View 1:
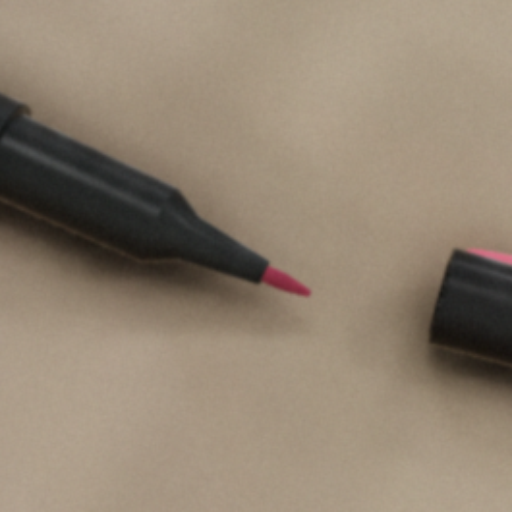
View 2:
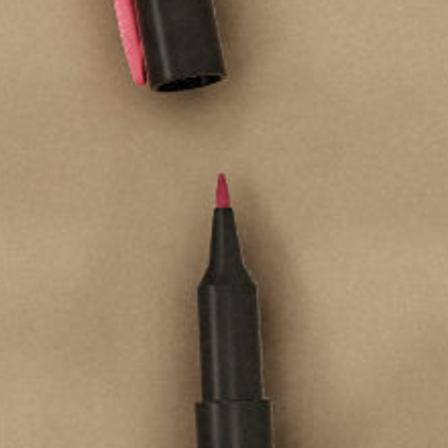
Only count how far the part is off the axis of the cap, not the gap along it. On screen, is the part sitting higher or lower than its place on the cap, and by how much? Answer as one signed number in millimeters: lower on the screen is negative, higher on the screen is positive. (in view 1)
-4 mm
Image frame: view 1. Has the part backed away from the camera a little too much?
Yes
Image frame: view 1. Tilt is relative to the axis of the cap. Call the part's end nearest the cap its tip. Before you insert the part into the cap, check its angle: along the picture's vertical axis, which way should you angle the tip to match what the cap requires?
Up
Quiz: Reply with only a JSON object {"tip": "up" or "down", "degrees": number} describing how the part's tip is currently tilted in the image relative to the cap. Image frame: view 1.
{"tip": "down", "degrees": 10}
